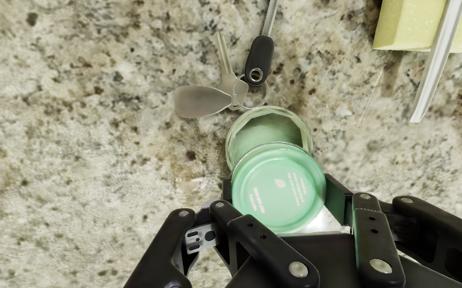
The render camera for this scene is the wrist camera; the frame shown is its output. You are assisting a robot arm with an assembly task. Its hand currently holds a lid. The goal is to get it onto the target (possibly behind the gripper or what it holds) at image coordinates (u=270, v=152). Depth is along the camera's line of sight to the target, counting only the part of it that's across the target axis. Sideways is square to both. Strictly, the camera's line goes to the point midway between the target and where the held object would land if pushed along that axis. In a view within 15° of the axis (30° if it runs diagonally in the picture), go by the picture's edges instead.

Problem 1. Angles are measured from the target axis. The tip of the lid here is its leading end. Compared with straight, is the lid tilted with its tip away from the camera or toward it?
It's tilted with its tip away from the camera.
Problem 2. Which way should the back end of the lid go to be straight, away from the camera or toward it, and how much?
Away from the camera, 5 degrees.
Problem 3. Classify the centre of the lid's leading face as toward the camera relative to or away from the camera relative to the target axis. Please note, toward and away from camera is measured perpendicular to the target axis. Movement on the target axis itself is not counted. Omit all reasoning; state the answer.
Away
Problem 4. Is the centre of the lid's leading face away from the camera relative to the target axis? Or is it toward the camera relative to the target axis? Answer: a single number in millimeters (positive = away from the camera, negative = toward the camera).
25
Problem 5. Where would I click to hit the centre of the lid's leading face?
(274, 185)
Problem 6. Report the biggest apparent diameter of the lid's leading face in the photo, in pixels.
93 px
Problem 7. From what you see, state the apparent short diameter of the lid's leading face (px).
85 px
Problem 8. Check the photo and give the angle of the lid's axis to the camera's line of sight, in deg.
27 degrees
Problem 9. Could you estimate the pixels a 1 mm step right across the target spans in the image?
1.3
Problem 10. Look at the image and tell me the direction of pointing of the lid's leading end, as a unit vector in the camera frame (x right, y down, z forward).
[-0.01, -0.23, 0.97]
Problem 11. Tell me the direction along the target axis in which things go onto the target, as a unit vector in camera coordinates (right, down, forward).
[-0.06, -0.30, 0.95]
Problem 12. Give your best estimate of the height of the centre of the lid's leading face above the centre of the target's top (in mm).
4 mm
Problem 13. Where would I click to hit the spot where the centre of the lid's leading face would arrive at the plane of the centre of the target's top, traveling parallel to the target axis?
(273, 183)
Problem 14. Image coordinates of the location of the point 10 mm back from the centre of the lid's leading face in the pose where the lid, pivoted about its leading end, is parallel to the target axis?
(278, 192)
